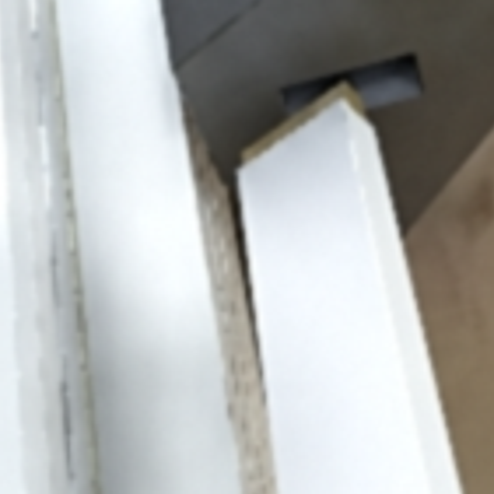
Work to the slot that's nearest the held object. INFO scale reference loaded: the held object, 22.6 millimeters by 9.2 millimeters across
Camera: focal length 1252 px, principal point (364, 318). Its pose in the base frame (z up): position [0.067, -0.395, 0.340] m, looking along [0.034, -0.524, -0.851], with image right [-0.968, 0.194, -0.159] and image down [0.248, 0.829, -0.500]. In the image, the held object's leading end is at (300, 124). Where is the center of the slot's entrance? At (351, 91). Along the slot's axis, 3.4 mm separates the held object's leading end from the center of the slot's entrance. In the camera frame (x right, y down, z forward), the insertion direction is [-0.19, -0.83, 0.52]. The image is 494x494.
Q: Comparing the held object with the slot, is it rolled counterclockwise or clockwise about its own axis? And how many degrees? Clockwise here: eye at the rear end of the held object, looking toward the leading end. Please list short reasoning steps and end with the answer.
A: Across its leading end, its midline runs from (250, 159) to (352, 88)
Matched to the slot, that would run from (236, 140) to (364, 108)
So it's rolled about 26° counterclockwise
Answer: counterclockwise, 26°

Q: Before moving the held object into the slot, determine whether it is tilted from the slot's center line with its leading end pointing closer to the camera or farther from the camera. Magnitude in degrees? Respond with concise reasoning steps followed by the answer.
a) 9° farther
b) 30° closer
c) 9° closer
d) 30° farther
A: If it were straight, the held object would be seen about 49° from end-on
It's seen about 40° from end-on
Its rear end leans 49 - 40 = 9° closer to the camera, so its leading end points farther from the camera
Answer: a

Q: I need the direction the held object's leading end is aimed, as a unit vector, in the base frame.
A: [-0.02, -0.99, -0.16]

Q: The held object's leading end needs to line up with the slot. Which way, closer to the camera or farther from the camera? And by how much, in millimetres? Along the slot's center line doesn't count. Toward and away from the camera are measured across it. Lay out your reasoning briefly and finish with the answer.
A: Leading end at (300, 124), slot at (351, 91)
Gap along the axis ≈ 3.4 mm
Pushed straight in, it lands at (296, 109)
Its miss has a component of 4.9 px farther from the camera
Scale that way ≈ 3.91 px/mm
Offset = 4.9 / 3.91 = 1.3 mm
Answer: closer, 1.3 mm

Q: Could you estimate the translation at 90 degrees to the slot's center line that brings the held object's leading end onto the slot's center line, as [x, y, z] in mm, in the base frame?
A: [-9.9, 0.0, 1.0]

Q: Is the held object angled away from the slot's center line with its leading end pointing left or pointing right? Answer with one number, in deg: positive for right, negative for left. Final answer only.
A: 1

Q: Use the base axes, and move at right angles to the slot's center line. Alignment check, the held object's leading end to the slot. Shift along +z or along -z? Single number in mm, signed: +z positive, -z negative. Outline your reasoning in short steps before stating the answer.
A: Move right ≈ 9.9 mm, along [-1.00, 0.00, -0.03]
Move farther from the camera ≈ -1.3 mm, along [0.03, 0.00, -1.00]
z: 9.9 × -0.03 + -1.3 × -1.0 = 1.0 mm
Answer: 1.0

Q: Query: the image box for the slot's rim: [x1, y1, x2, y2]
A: [276, 52, 423, 129]

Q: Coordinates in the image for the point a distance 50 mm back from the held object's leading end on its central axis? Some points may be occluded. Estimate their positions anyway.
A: (340, 345)

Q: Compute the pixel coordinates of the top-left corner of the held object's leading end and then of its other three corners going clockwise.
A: (241, 152), (343, 80), (360, 96), (259, 167)

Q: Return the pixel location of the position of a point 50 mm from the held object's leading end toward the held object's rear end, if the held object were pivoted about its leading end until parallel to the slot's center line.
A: (355, 373)
